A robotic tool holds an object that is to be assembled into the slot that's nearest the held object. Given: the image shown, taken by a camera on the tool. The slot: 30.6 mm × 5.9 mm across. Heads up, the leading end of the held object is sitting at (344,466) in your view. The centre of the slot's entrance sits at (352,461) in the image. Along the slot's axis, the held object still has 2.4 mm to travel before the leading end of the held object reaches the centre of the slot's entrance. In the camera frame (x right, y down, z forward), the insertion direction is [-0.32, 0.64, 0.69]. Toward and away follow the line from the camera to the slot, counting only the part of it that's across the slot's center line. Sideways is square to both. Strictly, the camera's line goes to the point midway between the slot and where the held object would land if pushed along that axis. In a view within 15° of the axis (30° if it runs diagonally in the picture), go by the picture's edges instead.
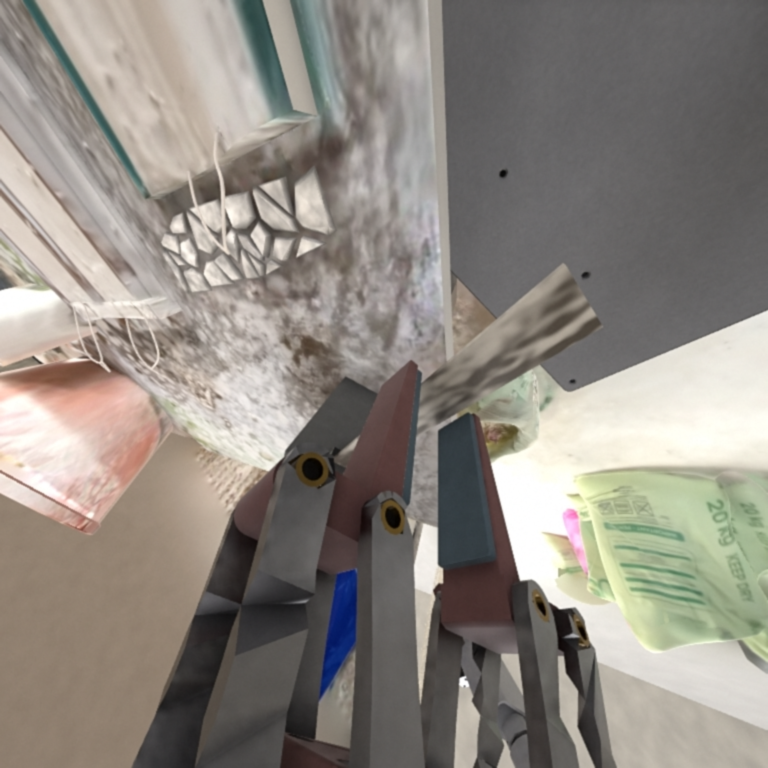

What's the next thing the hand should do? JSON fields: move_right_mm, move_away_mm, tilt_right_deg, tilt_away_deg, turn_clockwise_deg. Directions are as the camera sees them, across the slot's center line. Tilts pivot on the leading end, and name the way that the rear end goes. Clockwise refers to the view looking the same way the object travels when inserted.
{"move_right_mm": 3.0, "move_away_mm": 6.8, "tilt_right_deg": -18, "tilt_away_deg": -11, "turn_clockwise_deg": 28}
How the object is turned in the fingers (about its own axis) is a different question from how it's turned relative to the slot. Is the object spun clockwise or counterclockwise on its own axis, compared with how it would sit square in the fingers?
counterclockwise
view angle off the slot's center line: 27 deg
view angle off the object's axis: 40 deg
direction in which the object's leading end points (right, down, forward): [-0.63, 0.56, 0.53]
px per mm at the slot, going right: 1.5
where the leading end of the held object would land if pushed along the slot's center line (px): (343,468)
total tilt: 21 deg
